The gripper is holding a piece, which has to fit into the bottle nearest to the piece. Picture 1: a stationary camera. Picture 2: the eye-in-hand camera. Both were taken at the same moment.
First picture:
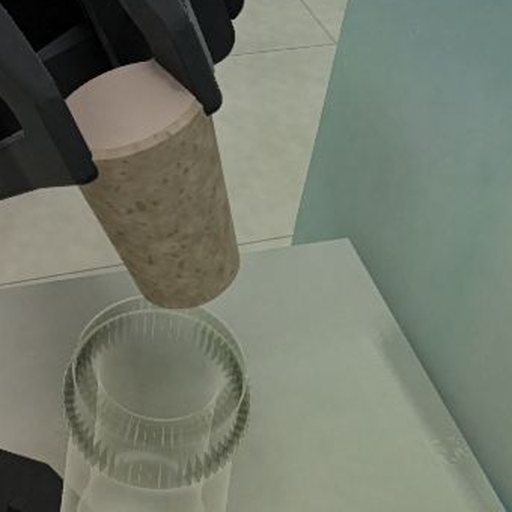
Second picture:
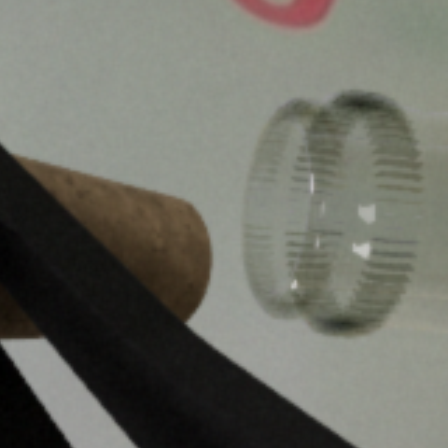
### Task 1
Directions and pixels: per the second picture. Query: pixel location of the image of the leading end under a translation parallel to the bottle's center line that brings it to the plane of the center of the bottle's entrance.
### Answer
[263, 272]
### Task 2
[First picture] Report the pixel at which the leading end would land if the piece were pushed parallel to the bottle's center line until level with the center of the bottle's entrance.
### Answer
[183, 320]
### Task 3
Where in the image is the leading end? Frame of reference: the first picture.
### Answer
[190, 273]
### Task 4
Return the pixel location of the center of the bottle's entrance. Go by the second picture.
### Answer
[273, 207]
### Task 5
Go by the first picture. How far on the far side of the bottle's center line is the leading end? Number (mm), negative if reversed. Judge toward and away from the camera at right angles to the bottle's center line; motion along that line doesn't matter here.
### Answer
8.0
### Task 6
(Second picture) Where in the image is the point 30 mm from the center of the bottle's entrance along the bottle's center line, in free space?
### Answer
[39, 183]
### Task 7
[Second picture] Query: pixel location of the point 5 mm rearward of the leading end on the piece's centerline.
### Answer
[141, 261]
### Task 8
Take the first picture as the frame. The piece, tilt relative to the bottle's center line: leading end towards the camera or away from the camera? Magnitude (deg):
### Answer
2.3 degrees towards
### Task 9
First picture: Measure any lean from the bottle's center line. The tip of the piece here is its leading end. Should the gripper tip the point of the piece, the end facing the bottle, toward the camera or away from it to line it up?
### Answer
Away from it
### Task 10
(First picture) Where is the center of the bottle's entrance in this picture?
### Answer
[161, 356]
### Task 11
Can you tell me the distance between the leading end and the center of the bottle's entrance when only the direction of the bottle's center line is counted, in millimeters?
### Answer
11.8
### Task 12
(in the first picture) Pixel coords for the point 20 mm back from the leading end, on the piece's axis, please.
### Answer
[153, 177]
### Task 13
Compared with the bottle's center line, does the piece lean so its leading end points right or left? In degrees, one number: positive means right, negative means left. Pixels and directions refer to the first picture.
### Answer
21.3
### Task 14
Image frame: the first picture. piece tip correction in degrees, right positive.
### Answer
-21.3
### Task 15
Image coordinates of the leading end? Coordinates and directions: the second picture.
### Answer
[174, 264]
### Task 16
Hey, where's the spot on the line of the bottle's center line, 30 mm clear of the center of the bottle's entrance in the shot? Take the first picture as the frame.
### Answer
[176, 225]
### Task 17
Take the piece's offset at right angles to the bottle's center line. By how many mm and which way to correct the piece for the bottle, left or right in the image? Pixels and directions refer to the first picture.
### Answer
2.9 mm left
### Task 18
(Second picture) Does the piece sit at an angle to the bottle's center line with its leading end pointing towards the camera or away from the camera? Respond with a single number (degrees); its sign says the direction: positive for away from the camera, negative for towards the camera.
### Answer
21.4
